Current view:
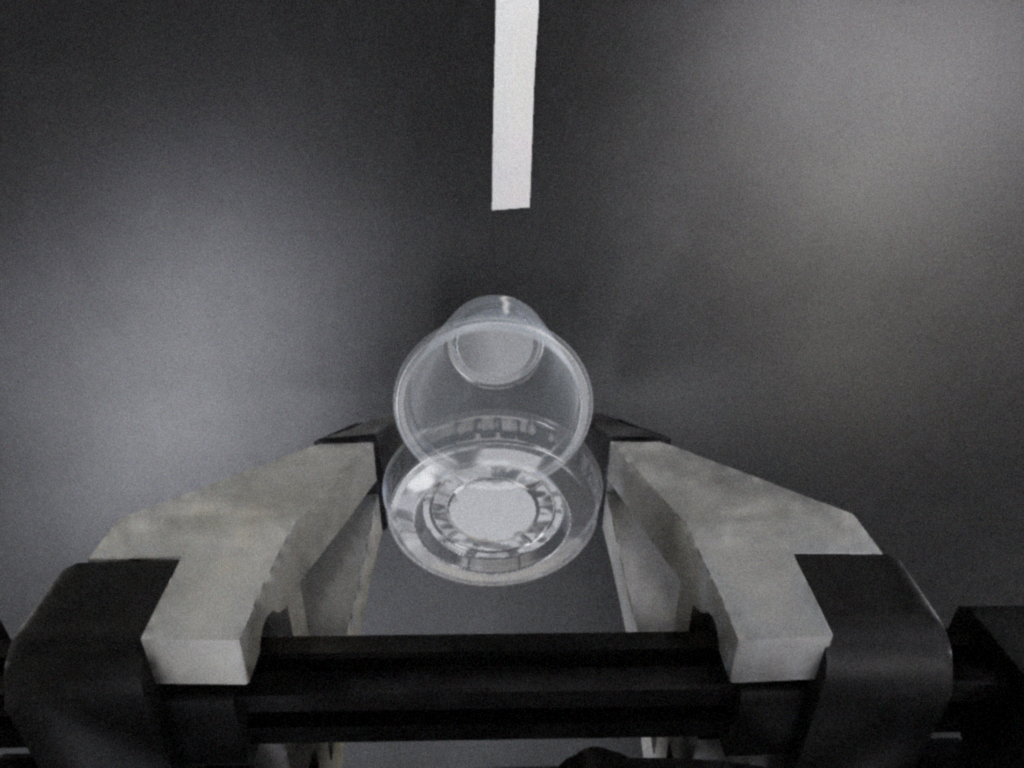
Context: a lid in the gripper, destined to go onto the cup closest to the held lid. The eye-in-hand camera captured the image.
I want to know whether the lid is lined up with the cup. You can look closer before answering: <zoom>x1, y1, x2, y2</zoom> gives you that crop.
<zoom>300, 180, 830, 710</zoom>
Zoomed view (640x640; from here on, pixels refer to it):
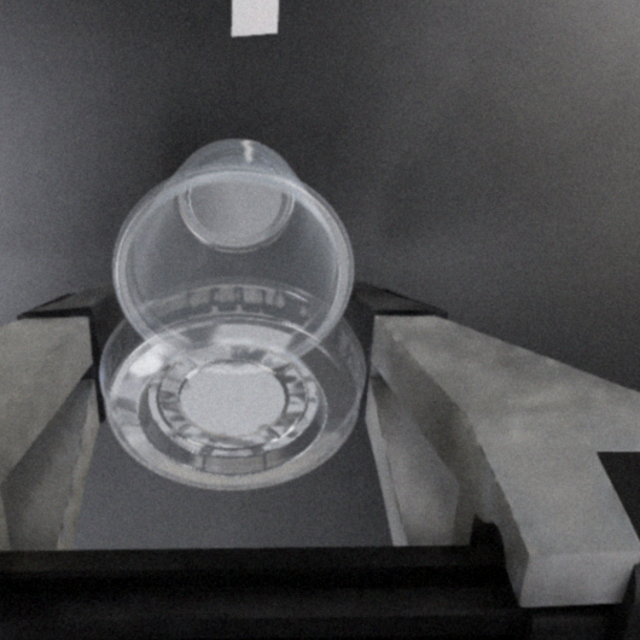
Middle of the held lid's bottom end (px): x=233, y=380
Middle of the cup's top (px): x=233, y=278
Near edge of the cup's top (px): x=236, y=164
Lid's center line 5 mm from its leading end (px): x=233, y=401
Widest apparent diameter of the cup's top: 245 px
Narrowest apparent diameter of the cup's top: 211 px
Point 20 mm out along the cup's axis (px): x=231, y=343
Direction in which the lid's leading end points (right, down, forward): [-0.02, -0.59, 0.81]
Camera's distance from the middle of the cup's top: 14.7 cm
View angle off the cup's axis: 30°
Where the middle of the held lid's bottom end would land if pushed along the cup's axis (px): x=233, y=348
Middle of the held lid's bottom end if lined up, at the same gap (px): x=232, y=308
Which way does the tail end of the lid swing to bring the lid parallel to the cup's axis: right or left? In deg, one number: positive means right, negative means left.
-1
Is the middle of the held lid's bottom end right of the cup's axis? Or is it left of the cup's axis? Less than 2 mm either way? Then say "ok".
ok
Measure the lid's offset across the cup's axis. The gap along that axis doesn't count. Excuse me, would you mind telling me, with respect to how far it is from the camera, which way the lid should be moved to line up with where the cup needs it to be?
Nearer the camera
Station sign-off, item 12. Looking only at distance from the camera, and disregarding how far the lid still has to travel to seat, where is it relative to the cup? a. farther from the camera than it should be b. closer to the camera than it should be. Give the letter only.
a
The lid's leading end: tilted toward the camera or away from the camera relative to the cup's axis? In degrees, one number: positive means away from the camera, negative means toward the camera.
-8
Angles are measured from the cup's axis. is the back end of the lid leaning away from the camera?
yes
